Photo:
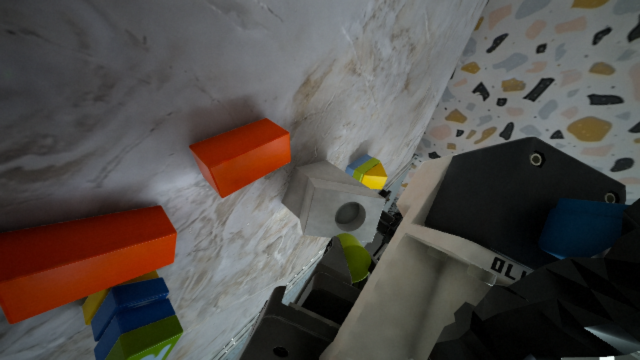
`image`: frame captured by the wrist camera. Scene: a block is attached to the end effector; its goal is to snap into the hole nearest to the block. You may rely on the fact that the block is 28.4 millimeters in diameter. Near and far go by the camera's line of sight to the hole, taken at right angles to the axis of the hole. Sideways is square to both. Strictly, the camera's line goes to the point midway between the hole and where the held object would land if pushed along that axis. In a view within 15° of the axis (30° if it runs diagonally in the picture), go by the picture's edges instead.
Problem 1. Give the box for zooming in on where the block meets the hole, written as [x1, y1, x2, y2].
[280, 170, 400, 290]
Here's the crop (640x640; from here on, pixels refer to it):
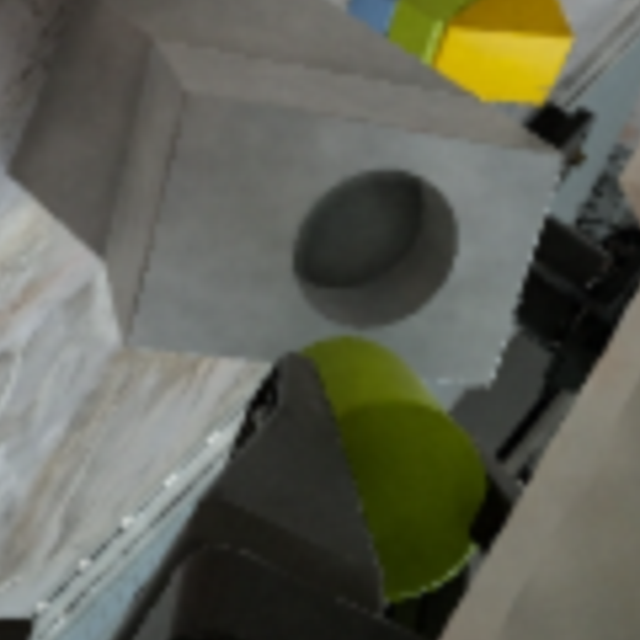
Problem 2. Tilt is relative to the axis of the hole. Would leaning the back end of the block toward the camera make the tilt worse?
Yes
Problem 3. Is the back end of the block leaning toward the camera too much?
Yes
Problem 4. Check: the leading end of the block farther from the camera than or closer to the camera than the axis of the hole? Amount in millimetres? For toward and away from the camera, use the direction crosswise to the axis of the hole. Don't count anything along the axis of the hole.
Farther, 16.4 mm
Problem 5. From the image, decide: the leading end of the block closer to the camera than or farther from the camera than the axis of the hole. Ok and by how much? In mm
Farther, 16.4 mm
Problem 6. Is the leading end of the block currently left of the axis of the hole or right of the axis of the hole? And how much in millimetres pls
Left, 21.2 mm
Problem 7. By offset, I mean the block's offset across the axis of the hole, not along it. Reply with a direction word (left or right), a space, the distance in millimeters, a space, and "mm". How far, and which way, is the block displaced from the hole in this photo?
left 21.2 mm
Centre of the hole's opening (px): (376, 250)
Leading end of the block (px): (344, 415)
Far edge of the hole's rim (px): (416, 312)
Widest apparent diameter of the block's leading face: 162 px
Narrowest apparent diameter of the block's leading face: 158 px
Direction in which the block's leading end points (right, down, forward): [-0.05, 0.02, 1.00]
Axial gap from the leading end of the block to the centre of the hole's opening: 12.3 mm
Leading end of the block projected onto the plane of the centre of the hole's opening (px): (323, 377)
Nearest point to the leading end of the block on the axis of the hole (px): (401, 281)
